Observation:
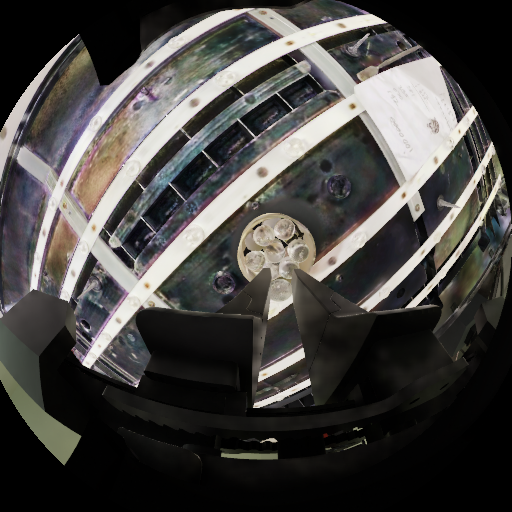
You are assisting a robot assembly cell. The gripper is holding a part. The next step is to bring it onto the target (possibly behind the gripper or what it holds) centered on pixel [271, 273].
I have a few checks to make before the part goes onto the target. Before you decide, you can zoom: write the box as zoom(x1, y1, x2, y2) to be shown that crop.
zoom(230, 230, 330, 330)
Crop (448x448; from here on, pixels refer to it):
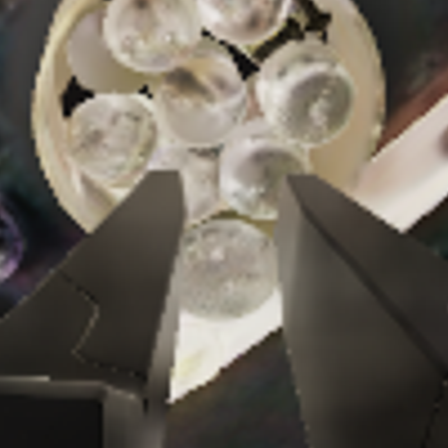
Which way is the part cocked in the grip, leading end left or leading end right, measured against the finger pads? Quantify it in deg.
Hard to tell from this view: probably between 9° left and 24° right. A closer look or another angle would help.
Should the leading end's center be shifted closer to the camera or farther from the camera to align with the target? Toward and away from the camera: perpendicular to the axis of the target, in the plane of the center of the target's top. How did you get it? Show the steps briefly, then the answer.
Leading end at (222, 268), target at (184, 193)
Gap along the axis ≈ 31.3 mm
Pushed straight on, it lands at (191, 172)
Its miss has a component of 17.6 px closer to the camera
Scale that way ≈ 5.34 px/mm
Offset = 17.6 / 5.34 = 3.3 mm
Final answer: Farther
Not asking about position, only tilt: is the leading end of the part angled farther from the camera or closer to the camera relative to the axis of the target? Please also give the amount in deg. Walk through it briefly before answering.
If it were straight, the part would be seen about 32° from end-on
It's seen about 35° from end-on
Its rear end leans 35 - 32 = 3° farther from the camera, so its leading end points closer to the camera
Final answer: Closer, 3°
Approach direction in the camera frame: [-0.05, -0.35, 0.93]
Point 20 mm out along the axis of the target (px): (200, 251)
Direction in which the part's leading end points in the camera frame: [0.02, -0.41, 0.91]
